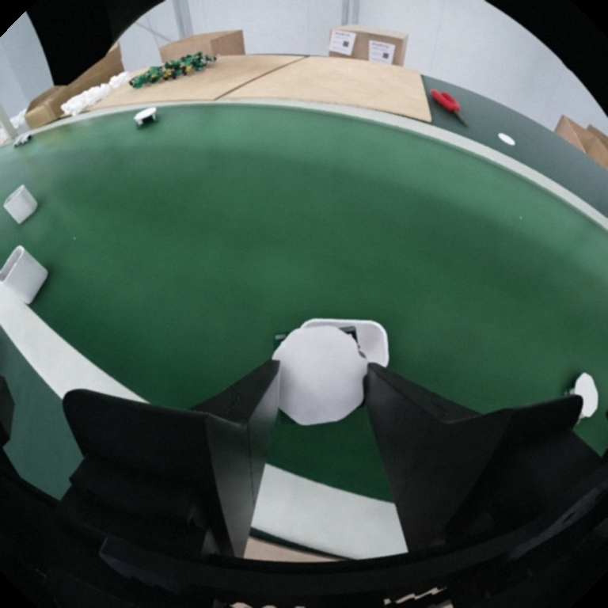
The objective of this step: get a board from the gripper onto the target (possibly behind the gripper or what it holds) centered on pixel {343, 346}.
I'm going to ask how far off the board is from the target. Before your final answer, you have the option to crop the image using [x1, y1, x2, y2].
[180, 270, 400, 490]
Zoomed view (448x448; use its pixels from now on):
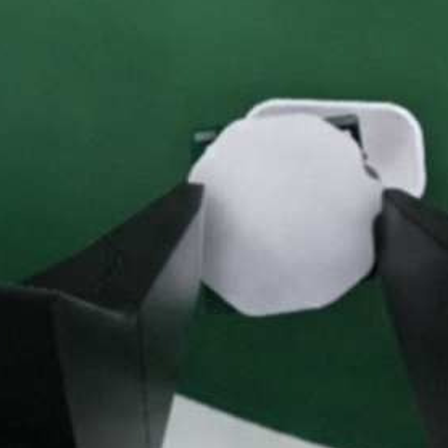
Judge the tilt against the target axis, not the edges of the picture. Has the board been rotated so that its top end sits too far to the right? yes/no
yes
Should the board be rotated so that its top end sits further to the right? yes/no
no
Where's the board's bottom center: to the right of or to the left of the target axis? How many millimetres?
6.5 mm left
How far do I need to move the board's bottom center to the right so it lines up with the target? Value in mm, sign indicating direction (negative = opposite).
6.5
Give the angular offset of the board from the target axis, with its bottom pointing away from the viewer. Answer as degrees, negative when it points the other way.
11
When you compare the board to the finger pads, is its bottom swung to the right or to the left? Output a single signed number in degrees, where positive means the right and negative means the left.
-1
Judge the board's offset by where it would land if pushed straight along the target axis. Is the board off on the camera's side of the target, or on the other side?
the camera's side
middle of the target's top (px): [333, 155]
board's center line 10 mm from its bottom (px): [291, 212]
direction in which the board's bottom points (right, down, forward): [-0.07, 0.25, 0.96]
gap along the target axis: 7.4 mm
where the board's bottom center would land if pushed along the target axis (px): [282, 220]
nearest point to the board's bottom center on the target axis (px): [337, 144]
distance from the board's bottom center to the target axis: 18.8 mm
